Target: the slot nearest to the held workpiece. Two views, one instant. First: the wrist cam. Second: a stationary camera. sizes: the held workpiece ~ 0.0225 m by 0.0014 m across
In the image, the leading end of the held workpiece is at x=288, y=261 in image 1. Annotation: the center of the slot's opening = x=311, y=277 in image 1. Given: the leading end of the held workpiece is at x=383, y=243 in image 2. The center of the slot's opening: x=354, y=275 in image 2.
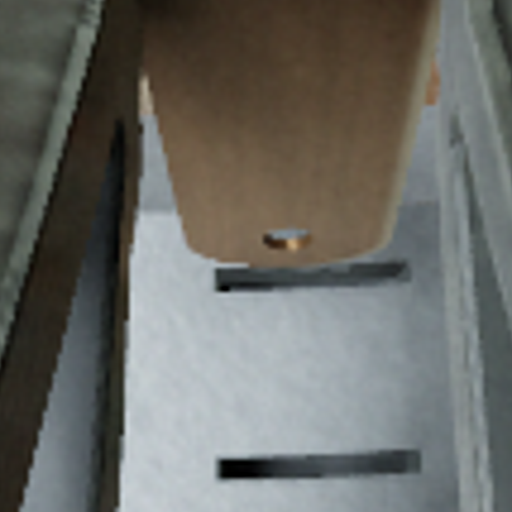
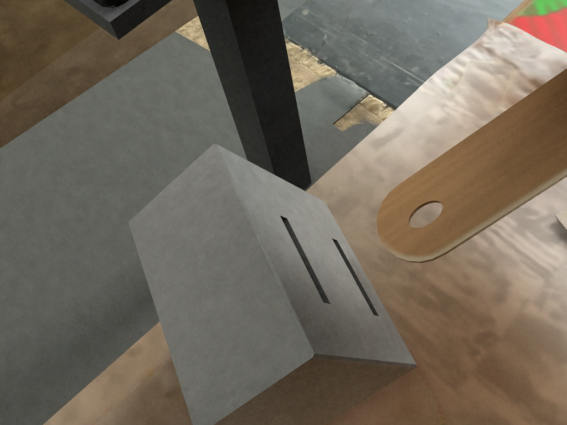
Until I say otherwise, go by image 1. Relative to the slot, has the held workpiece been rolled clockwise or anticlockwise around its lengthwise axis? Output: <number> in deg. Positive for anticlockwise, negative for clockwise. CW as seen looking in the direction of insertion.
-1
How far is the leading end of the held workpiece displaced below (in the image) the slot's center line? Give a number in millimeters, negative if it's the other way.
-0.7
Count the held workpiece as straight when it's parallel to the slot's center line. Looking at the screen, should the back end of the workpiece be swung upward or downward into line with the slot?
downward
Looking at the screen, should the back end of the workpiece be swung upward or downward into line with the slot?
downward
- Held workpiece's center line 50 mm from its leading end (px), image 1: x=288, y=126
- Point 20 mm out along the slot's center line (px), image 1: x=316, y=256
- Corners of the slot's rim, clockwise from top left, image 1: x=212, y=268, x=409, y=260, x=410, y=283, x=213, y=291
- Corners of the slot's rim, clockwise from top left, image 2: x=331, y=238, x=337, y=240, x=379, y=316, x=373, y=315
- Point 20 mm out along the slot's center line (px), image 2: x=417, y=230
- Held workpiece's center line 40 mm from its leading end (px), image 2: x=521, y=151
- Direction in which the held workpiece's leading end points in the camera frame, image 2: [-0.79, 0.57, 0.23]
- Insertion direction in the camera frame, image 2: [-0.73, 0.59, 0.33]
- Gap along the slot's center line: 10.7 mm
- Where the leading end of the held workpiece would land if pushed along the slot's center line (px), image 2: x=350, y=267
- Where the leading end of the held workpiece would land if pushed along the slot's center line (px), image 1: x=287, y=272
